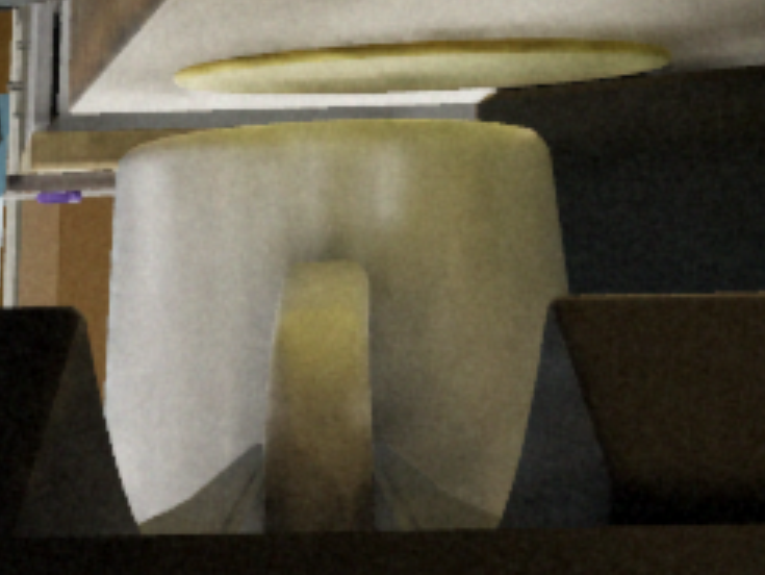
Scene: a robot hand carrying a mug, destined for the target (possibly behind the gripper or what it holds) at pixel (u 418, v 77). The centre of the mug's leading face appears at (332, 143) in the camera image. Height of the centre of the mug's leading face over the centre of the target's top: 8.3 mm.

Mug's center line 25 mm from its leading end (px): (338, 298)
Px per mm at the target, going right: 6.7
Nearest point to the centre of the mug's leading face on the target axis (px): (422, 135)
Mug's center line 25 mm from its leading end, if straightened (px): (338, 298)
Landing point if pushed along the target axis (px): (330, 94)
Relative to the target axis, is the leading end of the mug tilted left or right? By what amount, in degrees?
0.3° left
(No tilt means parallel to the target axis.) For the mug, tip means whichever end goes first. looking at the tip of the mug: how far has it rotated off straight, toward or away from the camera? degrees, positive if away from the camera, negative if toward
+4.5°
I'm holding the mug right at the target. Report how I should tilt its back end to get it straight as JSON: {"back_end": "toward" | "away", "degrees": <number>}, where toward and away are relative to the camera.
{"back_end": "away", "degrees": 4.5}
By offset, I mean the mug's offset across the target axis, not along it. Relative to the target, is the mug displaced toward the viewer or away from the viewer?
Away from the viewer
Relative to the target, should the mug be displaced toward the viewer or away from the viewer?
Toward the viewer
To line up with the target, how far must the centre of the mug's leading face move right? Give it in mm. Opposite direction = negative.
+14
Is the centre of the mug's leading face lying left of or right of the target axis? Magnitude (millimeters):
14 mm left
